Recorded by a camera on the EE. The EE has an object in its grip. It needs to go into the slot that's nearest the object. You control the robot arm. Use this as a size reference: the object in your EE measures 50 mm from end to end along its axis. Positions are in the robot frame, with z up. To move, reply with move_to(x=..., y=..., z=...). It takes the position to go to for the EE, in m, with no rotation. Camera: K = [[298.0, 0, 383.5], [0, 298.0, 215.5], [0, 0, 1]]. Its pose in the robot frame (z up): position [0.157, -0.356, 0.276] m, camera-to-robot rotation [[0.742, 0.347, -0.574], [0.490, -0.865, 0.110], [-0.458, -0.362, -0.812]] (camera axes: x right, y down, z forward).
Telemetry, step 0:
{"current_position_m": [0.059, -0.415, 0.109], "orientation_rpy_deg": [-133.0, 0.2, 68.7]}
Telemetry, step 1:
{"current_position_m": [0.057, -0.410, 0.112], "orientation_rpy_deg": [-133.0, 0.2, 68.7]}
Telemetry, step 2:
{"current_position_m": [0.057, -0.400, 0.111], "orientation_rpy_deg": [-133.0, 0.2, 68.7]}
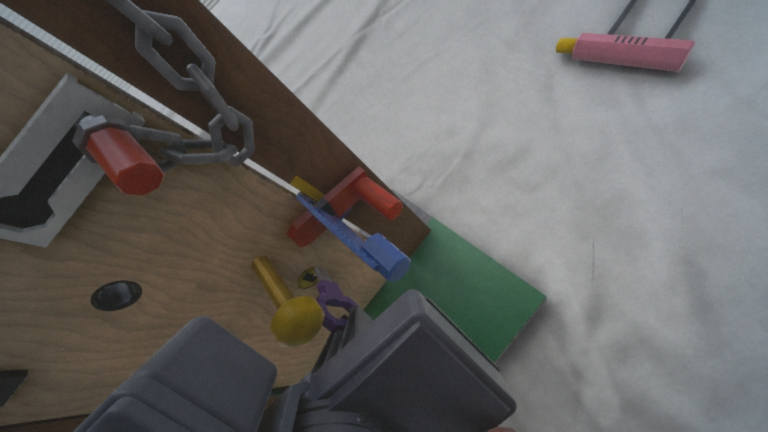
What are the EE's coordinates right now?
[0.057, -0.400, 0.111]
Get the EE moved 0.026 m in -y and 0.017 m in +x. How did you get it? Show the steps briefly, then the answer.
Now at [0.057, -0.400, 0.111]
Move by [0.017, -0.026, 0.000]
x: 0.057 + 0.017 = 0.074
y: -0.400 - 0.026 = -0.426
z: 0.111 + 0.000 = 0.111
=> move_to(x=0.074, y=-0.426, z=0.111)
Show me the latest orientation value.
[-133.0, 0.2, 68.7]
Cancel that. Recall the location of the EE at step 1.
[0.057, -0.410, 0.112]
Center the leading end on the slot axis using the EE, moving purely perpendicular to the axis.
move_to(x=0.055, y=-0.410, z=0.108)
